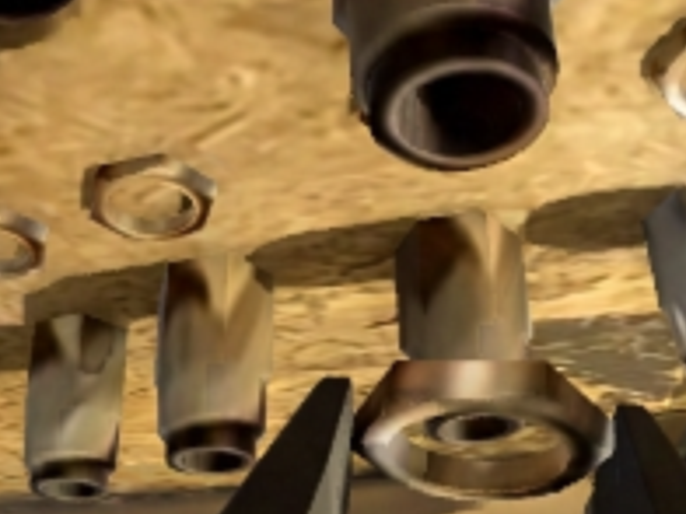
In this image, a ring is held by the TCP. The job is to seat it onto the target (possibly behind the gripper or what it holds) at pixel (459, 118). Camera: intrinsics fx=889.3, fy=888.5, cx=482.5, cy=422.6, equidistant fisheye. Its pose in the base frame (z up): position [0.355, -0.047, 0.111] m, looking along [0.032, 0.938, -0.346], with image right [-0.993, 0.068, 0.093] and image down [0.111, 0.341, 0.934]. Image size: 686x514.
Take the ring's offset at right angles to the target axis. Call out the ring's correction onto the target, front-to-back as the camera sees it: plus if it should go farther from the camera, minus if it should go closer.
-9.2 mm
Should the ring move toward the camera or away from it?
toward
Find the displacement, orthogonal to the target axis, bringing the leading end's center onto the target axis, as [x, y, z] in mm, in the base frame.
[-1.3, -9.2, 0.0]
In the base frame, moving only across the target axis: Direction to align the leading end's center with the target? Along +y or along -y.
-y
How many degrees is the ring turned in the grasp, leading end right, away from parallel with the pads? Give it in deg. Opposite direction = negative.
0
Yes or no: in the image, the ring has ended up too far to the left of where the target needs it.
Yes
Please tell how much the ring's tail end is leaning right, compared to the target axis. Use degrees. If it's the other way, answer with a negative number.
-8
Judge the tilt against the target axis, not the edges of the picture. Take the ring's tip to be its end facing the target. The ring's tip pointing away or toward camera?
away
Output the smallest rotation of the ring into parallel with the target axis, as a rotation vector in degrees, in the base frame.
[-8, -8, 0]
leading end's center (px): (481,422)
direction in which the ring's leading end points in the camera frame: [0.05, -0.89, 0.46]
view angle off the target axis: 50°
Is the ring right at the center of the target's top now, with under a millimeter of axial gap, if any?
no
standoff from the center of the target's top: 3.42 cm
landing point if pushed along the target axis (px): (455,165)
